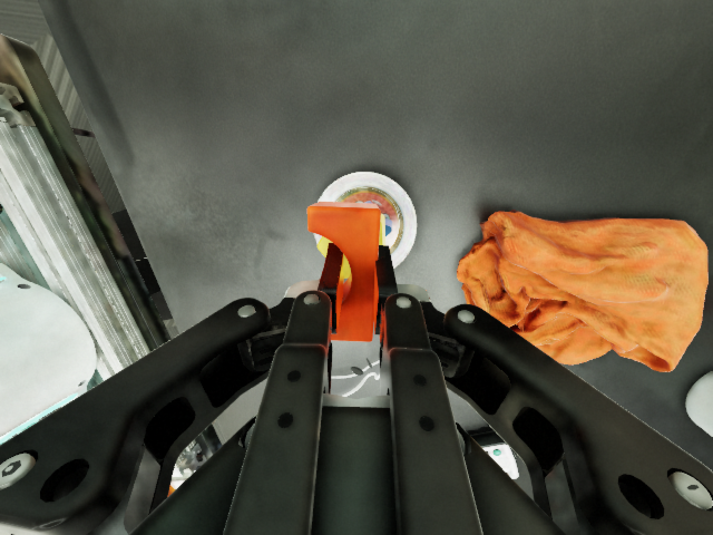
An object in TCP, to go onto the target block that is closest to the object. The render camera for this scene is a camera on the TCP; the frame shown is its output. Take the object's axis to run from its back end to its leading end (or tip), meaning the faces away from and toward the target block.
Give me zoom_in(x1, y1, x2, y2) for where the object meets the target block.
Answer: zoom_in(270, 150, 470, 350)
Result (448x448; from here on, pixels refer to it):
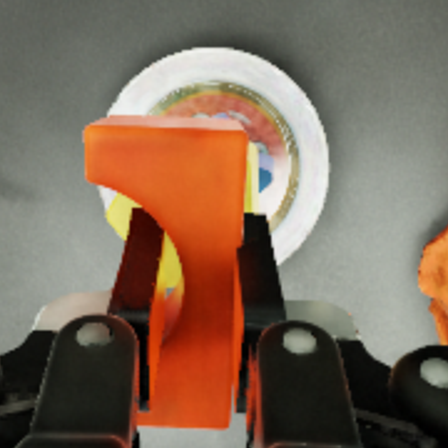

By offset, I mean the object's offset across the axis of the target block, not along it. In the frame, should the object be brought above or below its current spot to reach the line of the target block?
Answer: Above

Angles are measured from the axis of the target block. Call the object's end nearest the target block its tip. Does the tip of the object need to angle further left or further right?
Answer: Further right
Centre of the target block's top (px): (183, 212)
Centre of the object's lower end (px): (170, 247)

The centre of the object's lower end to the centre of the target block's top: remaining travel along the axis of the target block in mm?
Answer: Can't tell exactly when looking along the axis: roughly 7 to 24 mm. A side view would help.
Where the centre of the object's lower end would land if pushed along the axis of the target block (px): (179, 233)
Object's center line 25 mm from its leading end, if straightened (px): (149, 280)
